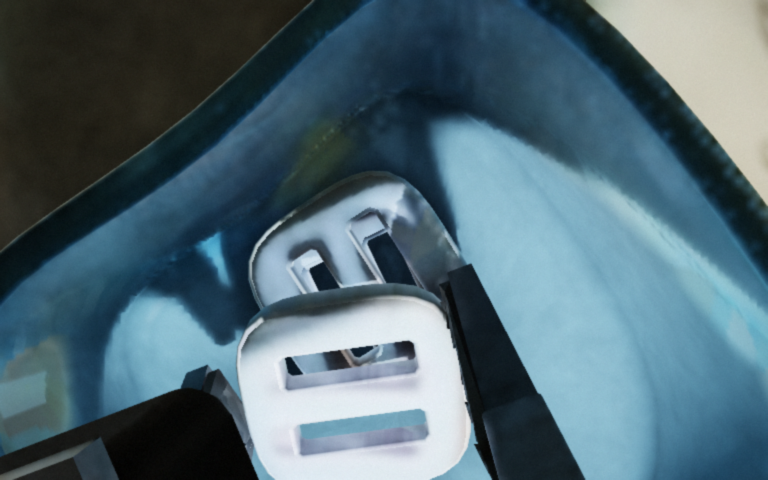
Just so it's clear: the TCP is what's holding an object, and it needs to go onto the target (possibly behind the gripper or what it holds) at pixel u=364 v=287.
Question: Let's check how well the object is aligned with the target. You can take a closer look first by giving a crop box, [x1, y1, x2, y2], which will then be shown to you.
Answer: [160, 40, 600, 480]
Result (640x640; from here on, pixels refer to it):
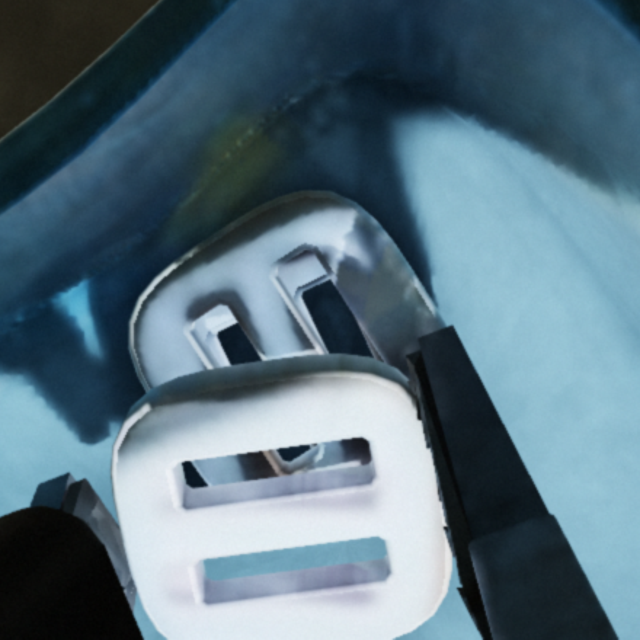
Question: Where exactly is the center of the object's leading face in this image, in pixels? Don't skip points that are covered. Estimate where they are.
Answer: [285, 500]
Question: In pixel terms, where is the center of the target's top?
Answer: [297, 359]
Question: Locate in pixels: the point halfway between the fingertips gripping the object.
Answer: [266, 460]
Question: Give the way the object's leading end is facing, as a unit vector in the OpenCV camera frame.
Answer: [0.01, -0.29, 0.96]
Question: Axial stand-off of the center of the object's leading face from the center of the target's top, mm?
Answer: Hard to tell when looking along the axis: roughly 1 to 16 mm. A look from the side would settle it.
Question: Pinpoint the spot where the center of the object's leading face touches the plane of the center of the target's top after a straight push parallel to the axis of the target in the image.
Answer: [286, 487]
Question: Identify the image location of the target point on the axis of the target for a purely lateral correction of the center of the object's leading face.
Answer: [297, 366]
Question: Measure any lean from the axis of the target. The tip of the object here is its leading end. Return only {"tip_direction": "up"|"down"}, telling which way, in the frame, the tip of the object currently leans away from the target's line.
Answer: {"tip_direction": "up"}
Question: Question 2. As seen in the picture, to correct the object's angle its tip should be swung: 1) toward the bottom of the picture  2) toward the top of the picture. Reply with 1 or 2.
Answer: 1
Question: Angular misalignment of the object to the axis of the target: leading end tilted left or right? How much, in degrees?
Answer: 1° right
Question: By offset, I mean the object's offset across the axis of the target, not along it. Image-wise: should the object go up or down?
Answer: Up
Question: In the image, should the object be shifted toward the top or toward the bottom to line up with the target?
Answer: Toward the top
